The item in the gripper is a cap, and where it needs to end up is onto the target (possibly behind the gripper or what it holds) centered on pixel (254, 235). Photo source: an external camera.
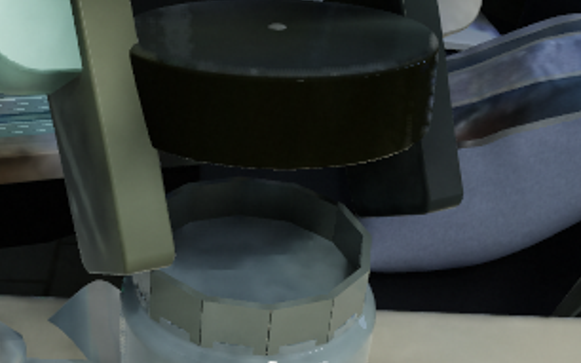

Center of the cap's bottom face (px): (274, 114)
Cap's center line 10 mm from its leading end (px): (276, 44)
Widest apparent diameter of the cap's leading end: 311 px
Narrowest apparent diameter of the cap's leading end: 97 px
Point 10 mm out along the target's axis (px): (259, 180)
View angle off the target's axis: 57°
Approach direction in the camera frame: [-0.07, 0.81, 0.58]
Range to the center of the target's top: 14.1 cm
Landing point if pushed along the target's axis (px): (262, 241)
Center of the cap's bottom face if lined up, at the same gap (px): (265, 109)
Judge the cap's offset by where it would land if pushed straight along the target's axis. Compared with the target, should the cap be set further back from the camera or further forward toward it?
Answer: Further back
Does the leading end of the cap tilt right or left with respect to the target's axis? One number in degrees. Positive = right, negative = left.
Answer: +4
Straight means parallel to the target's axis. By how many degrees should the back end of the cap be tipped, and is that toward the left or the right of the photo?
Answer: 4°, toward the right.
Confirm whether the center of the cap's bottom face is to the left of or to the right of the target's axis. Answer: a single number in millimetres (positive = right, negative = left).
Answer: +1.3
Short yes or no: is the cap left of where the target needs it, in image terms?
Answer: No
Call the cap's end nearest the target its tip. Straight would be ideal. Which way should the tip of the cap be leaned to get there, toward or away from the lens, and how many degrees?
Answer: Away from the lens, 7°
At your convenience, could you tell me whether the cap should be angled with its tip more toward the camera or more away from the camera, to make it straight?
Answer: Away
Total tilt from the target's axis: 8°
